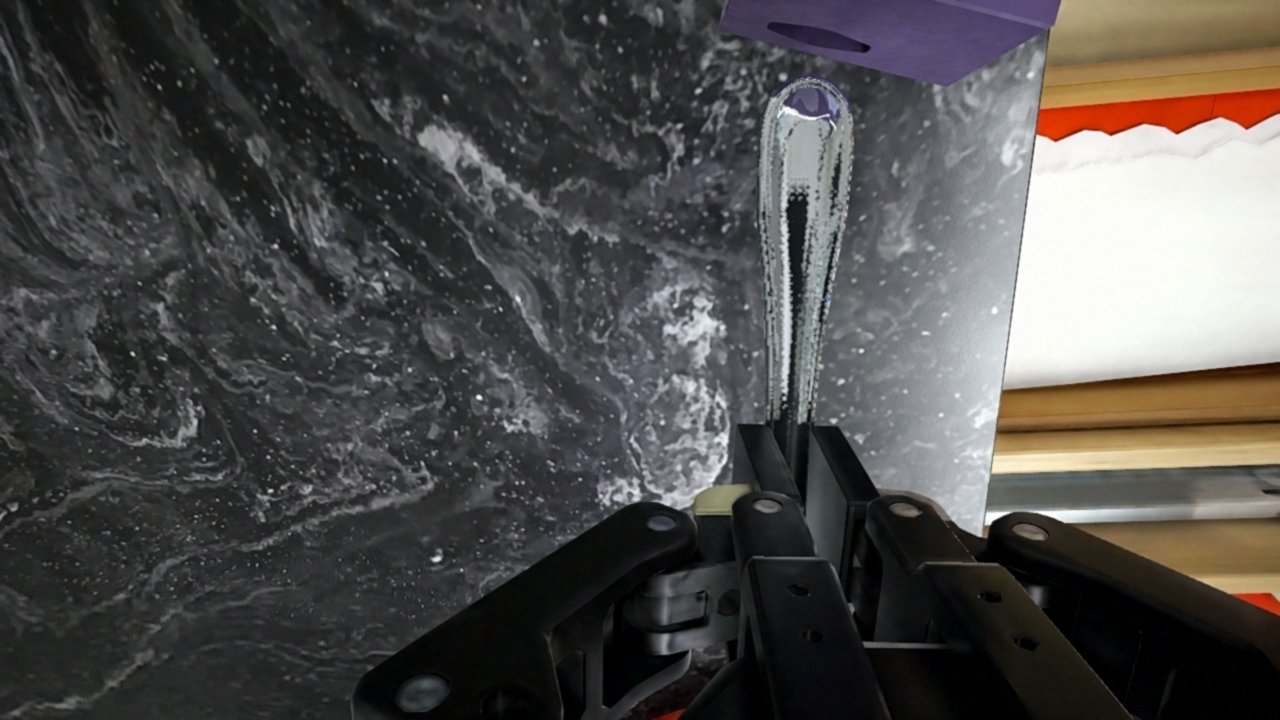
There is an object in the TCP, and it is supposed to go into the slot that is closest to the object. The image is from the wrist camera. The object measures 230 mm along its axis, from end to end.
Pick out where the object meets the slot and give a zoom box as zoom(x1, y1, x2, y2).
zoom(500, 0, 1010, 510)
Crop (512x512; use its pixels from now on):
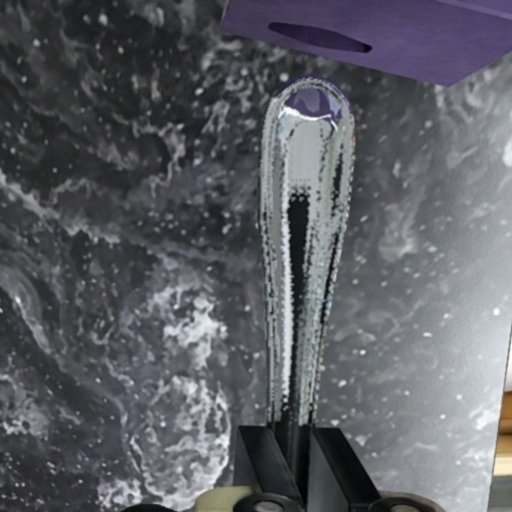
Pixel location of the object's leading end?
(310, 75)
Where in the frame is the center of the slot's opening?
(319, 37)
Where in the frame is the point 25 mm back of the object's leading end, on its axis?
(304, 197)
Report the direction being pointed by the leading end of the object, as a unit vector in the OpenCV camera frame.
[0.02, -0.99, -0.13]
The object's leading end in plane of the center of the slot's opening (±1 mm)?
no
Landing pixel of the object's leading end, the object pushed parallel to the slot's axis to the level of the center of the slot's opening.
(320, 35)
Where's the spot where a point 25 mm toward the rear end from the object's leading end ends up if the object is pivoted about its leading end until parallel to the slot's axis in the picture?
(280, 194)
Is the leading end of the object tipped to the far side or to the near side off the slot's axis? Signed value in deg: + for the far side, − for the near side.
-3
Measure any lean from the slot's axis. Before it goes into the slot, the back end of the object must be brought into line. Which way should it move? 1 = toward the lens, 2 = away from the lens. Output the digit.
1
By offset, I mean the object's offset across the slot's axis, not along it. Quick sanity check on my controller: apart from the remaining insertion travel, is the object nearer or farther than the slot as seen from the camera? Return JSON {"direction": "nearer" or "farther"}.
{"direction": "nearer"}
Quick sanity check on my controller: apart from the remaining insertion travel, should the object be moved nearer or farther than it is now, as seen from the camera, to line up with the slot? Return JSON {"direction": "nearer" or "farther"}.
{"direction": "farther"}
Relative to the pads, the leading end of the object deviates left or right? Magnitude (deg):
0°
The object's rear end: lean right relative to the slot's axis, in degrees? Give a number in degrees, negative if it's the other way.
12
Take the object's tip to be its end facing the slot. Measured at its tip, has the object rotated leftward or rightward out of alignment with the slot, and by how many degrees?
Leftward, 12°
